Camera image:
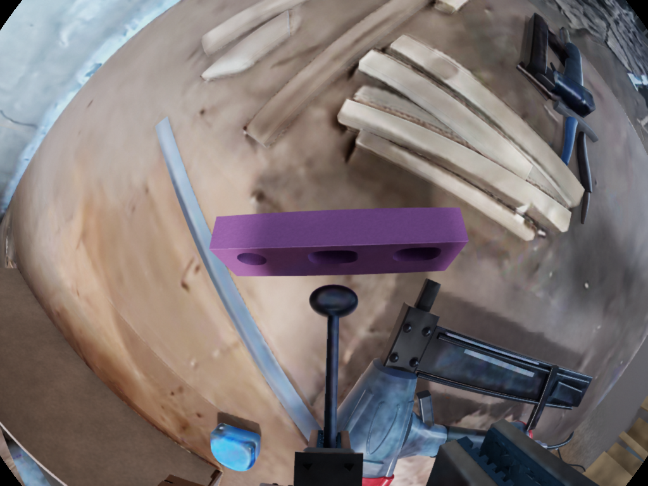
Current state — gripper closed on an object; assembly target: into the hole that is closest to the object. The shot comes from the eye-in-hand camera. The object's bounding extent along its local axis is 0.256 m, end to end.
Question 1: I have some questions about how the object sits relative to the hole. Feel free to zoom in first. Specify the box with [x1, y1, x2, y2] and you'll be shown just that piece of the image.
[170, 186, 470, 486]
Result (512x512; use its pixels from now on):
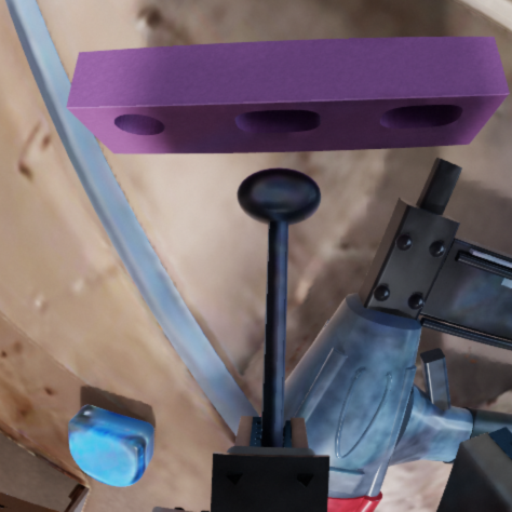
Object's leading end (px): (279, 171)
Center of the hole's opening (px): (278, 122)
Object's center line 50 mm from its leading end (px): (276, 275)
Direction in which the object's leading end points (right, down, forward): [0.04, -0.85, 0.52]
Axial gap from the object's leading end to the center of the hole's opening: 20.4 mm
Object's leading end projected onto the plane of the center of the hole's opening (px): (279, 132)
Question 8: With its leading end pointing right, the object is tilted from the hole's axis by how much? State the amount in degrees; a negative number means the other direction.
1
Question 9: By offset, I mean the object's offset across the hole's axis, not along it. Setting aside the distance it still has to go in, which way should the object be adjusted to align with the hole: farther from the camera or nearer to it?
Nearer
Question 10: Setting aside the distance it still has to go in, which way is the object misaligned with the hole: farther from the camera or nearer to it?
Farther
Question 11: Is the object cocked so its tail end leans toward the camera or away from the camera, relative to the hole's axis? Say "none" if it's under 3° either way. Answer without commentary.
Toward
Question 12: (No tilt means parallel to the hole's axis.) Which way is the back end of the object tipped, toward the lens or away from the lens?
Toward the lens
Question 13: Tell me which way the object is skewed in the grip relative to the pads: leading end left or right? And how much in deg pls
0°
